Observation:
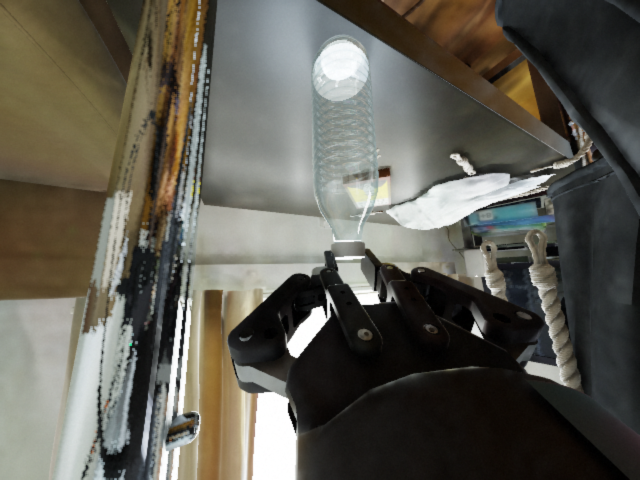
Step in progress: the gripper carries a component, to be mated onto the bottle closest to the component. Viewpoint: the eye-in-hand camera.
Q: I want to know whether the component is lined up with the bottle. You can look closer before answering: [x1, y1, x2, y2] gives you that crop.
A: [300, 200, 400, 300]
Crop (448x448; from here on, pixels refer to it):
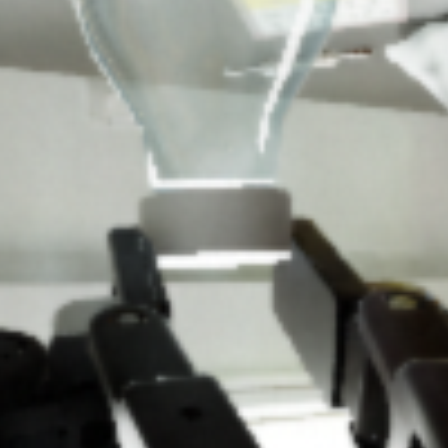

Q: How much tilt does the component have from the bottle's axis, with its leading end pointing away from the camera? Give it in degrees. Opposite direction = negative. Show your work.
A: If it were straight, the component would be seen about 82° from end-on
It's seen about 81° from end-on
Its tail end leans 82 - 81 = 1° towards the camera, so its leading end points away from the camera
Answer: 1

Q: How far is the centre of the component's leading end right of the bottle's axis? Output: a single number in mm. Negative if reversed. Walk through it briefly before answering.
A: Leading end at (213, 199), bottle at (214, 186)
Gap along the axis ≈ 2.8 mm
Pushed straight on, it lands at (212, 184)
Its miss has a component of 1.6 px left
Scale that way ≈ 5.11 px/mm
Offset = 1.6 / 5.11 = 0.3 mm
Answer: -0.3

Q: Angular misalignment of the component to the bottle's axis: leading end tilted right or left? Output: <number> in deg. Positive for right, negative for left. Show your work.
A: Leading end at (213, 199)
10 mm back along its center line: (216, 250)
If it were straight, that would be at (215, 250)
The difference has a component of 0.4 px right
At about 5.21 px/mm, that's 0.4 / 5.21 = 0.1 mm
Its tail end leans asin(0.1 / 10) = 1° that way, so its leading end points left
Answer: -1
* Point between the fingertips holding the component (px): (209, 264)
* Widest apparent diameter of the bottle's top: 129 px
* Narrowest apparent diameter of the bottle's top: 19 px
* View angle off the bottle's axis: 81°
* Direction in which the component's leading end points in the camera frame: [-0.03, -0.98, 0.18]
